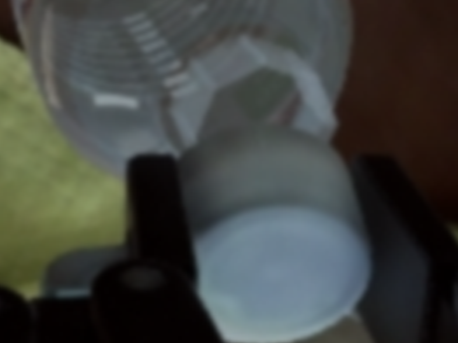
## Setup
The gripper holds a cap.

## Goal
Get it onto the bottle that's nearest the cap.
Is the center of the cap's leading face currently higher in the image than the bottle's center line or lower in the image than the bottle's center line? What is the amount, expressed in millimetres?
lower, 8 mm
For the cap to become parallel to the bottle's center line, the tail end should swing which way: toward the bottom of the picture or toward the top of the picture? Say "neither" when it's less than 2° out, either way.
up
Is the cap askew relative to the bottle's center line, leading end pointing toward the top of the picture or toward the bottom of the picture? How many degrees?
up, 16°
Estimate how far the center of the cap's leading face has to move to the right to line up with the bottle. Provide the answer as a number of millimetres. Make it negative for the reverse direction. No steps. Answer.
4
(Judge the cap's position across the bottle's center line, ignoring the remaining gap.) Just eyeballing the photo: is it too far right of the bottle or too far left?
It's too far left.
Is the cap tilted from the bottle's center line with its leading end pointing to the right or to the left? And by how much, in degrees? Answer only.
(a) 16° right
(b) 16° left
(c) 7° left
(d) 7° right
d
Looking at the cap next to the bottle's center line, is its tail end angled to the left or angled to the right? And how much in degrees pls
left, 7°
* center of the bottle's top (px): [263, 131]
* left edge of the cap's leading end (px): [156, 197]
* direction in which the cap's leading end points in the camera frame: [-0.02, -0.56, 0.83]
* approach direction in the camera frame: [-0.13, -0.31, 0.94]
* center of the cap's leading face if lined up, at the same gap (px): [279, 151]
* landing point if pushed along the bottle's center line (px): [238, 177]
